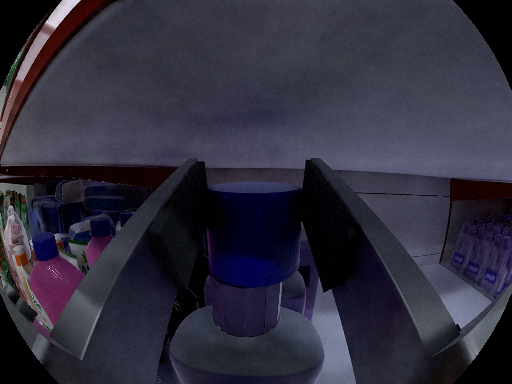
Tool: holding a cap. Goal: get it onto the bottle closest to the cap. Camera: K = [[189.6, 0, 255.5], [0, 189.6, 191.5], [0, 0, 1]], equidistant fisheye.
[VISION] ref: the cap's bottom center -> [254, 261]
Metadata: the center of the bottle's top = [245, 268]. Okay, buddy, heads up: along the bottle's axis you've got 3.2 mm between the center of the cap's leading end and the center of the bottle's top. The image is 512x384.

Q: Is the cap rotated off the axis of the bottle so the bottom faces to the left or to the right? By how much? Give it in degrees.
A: 1° right
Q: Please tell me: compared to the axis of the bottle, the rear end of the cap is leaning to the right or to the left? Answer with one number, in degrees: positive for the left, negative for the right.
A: 1
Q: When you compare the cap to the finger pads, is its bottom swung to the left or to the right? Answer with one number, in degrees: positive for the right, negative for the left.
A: 0
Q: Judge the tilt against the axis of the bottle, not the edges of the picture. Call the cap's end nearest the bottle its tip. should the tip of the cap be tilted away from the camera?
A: no
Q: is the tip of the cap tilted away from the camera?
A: yes
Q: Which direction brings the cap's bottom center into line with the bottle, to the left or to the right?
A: Left
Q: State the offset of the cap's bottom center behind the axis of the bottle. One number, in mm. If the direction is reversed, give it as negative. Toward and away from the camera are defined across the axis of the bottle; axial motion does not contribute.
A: 0.7
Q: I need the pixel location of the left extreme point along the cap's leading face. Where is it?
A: [209, 260]
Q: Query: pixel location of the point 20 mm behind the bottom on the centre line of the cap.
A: [254, 217]
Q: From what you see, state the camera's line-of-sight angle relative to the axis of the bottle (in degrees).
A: 62
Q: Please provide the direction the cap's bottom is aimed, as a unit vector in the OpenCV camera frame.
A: [0.00, 0.99, 0.15]
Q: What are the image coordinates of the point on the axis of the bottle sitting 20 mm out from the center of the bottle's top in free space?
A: [245, 224]
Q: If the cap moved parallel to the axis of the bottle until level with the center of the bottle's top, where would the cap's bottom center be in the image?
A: [254, 267]
